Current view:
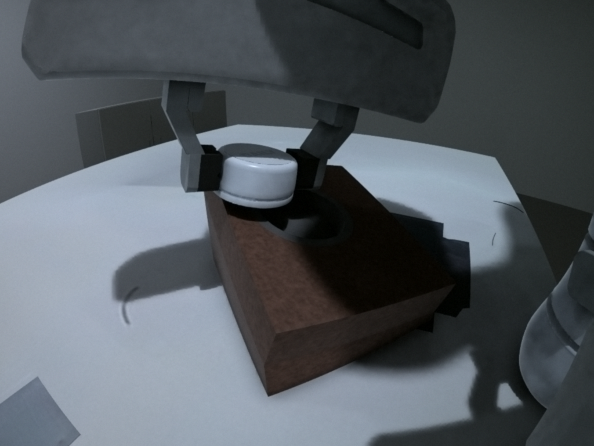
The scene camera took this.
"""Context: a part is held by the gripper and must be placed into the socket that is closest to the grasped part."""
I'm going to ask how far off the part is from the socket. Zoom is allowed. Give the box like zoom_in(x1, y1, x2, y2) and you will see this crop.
zoom_in(80, 70, 450, 440)
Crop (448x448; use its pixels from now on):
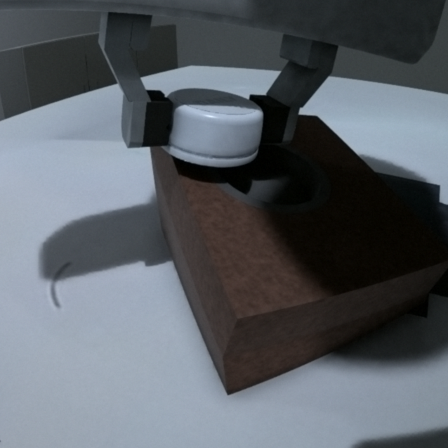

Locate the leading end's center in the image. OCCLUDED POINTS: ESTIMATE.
[207, 144]

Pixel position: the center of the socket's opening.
[268, 169]

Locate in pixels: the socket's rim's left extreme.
[215, 155]

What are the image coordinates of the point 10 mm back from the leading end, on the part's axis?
[211, 121]

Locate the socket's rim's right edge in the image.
[320, 183]

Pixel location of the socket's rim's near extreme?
[265, 201]

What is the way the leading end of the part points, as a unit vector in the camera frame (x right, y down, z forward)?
[-0.21, 0.87, 0.45]

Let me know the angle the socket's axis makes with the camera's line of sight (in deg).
59.2

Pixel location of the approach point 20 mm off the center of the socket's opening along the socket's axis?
[282, 127]

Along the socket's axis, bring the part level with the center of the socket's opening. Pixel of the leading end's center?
[205, 156]

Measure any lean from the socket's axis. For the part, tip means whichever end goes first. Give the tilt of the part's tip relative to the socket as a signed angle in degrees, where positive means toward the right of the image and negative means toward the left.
+2.8°

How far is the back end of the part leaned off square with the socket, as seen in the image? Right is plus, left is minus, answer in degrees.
-2.8°

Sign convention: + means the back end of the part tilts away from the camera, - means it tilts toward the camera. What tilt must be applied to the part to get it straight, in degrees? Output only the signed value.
-7.0

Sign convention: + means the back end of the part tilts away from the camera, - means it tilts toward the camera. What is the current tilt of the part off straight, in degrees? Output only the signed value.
+7.0

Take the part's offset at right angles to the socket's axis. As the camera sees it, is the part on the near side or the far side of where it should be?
the near side

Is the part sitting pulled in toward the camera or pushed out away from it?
Pulled in toward the camera, 2.7 mm.
